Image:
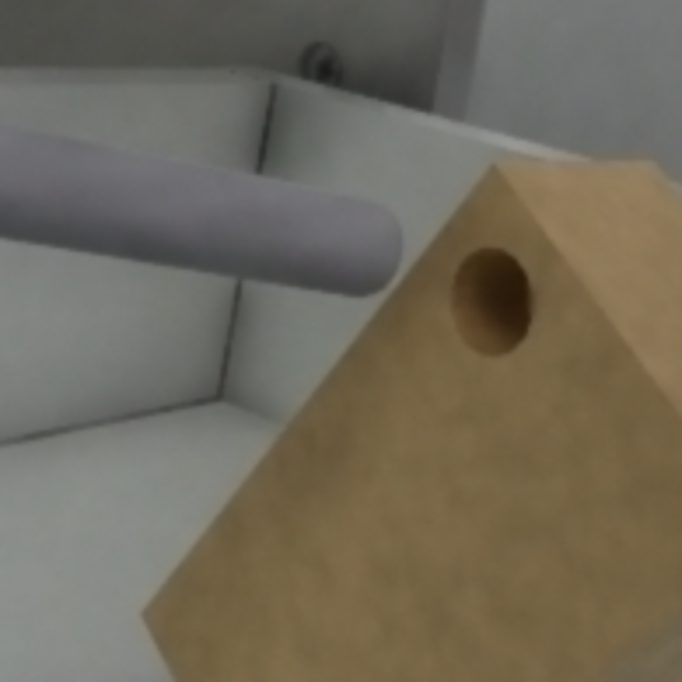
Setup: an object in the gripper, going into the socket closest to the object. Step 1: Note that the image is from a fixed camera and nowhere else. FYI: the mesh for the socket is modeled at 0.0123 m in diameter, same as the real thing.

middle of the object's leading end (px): (377, 251)
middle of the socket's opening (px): (490, 302)
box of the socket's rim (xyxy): [450, 247, 533, 357]
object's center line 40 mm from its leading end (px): (74, 194)
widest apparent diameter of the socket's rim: 111 px
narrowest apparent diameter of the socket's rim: 83 px
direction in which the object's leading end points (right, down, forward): [0.80, 0.15, 0.58]
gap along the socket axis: 11.2 mm
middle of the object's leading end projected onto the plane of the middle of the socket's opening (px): (446, 249)
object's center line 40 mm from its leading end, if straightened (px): (91, 260)
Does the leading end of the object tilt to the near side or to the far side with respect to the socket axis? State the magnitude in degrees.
near side, 5°
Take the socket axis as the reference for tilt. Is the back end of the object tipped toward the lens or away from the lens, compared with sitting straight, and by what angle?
Away from the lens, 5°
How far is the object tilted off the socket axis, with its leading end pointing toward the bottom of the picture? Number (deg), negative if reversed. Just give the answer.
10
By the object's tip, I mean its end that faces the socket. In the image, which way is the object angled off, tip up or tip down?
Tip down
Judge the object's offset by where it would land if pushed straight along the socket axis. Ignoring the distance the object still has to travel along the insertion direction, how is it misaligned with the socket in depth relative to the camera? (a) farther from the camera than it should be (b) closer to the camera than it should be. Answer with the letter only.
a
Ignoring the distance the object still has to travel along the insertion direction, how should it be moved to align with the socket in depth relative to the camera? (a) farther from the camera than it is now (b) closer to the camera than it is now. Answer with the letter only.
b
